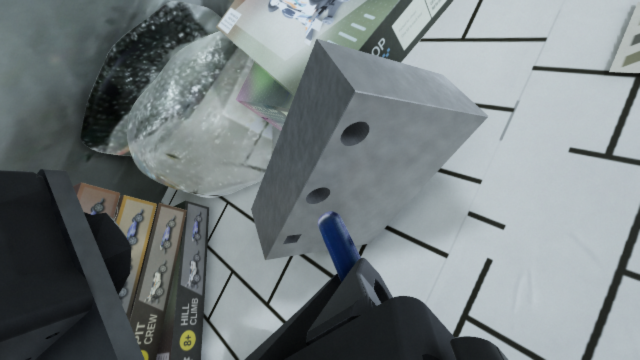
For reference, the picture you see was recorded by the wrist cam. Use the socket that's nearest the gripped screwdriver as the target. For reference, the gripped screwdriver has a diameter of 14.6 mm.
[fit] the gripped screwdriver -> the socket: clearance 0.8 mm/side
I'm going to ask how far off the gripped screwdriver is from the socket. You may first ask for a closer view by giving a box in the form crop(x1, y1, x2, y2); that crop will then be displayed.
crop(260, 170, 400, 310)
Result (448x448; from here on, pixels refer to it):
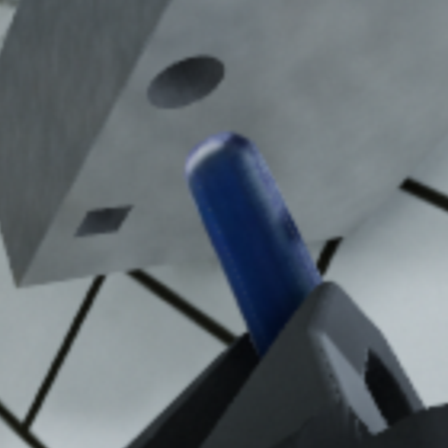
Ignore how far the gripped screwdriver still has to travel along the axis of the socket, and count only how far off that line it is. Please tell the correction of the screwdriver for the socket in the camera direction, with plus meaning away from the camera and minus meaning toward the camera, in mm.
+2.1 mm
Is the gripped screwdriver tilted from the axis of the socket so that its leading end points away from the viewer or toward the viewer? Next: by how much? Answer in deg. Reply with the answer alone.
1° away
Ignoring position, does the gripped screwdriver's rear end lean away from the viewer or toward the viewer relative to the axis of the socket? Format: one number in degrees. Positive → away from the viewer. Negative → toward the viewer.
-1
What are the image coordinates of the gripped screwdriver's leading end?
(212, 144)
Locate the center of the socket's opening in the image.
(186, 83)
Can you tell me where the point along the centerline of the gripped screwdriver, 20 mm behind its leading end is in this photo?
(255, 238)
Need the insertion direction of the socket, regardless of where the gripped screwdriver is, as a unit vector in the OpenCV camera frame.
[-0.35, -0.74, 0.57]
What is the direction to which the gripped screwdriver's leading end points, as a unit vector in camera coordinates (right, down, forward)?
[-0.35, -0.73, 0.58]
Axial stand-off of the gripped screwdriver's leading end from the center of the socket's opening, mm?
15.7 mm
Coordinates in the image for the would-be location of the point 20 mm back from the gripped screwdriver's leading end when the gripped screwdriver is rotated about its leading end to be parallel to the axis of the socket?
(255, 239)
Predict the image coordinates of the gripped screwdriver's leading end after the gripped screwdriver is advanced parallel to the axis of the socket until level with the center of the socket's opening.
(182, 78)
